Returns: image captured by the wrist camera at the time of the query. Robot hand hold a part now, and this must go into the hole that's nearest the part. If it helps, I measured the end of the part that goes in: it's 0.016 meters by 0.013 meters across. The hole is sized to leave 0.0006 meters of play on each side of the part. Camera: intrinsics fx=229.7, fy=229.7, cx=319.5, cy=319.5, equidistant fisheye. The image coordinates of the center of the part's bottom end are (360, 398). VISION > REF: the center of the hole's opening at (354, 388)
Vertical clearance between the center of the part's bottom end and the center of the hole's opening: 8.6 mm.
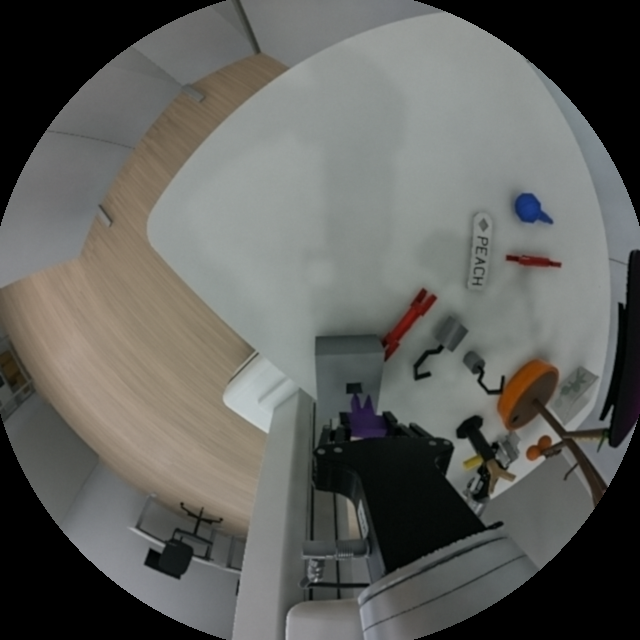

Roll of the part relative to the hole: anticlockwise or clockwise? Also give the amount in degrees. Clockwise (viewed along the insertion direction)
13° clockwise
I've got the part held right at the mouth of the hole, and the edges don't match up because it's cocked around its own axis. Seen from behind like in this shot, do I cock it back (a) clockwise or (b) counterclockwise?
b
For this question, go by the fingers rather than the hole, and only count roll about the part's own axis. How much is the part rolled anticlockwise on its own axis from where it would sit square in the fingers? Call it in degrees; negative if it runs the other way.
-9
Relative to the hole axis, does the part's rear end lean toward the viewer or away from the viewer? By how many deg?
0°
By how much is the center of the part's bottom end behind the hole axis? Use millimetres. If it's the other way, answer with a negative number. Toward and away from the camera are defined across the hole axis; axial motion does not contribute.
7
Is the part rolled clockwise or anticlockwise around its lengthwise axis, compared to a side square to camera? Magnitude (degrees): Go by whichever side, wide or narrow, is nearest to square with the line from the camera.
26° clockwise
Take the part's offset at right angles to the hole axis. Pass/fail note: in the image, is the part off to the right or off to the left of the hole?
Off to the right
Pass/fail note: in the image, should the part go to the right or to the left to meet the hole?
To the left
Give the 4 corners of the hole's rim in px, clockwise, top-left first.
(346, 383), (364, 382), (363, 393), (345, 394)
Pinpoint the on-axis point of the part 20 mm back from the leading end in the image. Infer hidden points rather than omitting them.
(363, 413)
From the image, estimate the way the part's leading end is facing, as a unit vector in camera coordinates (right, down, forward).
[0.00, -0.38, 0.93]
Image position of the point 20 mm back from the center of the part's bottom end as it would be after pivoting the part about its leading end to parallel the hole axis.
(363, 413)
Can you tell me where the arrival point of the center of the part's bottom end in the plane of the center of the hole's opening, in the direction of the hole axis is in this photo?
(358, 392)
